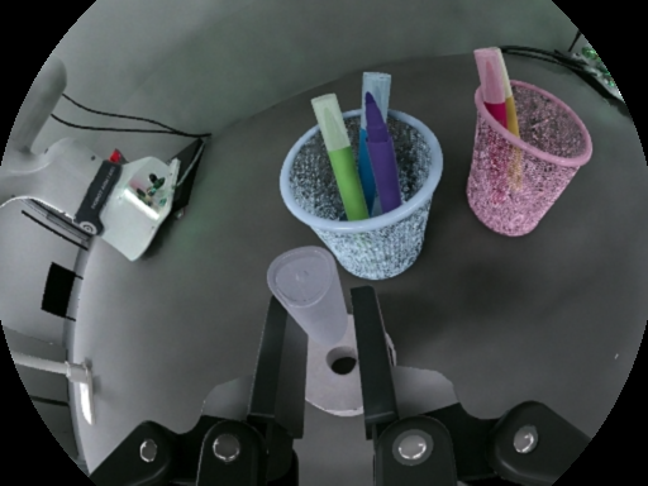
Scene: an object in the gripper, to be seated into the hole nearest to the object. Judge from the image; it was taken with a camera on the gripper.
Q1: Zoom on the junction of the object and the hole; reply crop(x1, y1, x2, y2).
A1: crop(220, 180, 470, 430)
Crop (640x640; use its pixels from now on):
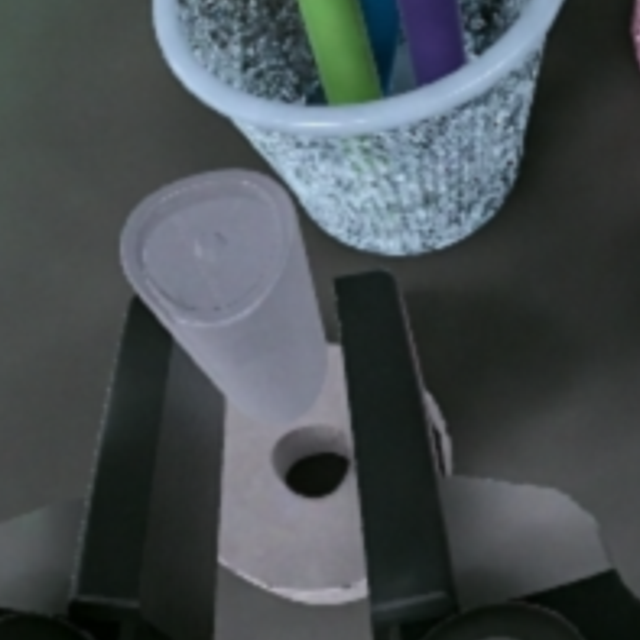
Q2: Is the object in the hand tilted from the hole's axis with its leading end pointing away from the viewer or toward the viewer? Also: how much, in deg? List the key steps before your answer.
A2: If it were straight, the object would be seen about 28° from end-on
It's seen about 21° from end-on
Its back end leans 28 - 21 = 7° toward the viewer, so its leading end points away from the viewer
=> 7° away
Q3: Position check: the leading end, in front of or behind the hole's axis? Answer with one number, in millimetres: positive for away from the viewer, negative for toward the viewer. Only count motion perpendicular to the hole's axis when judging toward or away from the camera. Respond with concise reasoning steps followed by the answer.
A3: Leading end at (273, 368), hole at (312, 459)
Gap along the axis ≈ 55.8 mm
Pushed straight in, it lands at (316, 479)
Its miss has a component of 20.5 px toward the viewer
Scale that way ≈ 4.24 px/mm
Offset = 20.5 / 4.24 = 4.8 mm
=> -4.8
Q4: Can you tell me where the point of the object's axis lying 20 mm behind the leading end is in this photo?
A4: (241, 308)
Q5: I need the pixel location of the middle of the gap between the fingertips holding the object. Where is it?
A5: (260, 332)
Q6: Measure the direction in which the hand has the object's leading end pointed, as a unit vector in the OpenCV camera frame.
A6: [0.17, 0.62, 0.77]
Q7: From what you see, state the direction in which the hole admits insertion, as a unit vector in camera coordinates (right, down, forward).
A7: [0.17, 0.72, 0.67]
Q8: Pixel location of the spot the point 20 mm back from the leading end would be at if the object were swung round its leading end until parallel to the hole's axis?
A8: (241, 284)
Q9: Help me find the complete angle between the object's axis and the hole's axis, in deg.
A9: 8
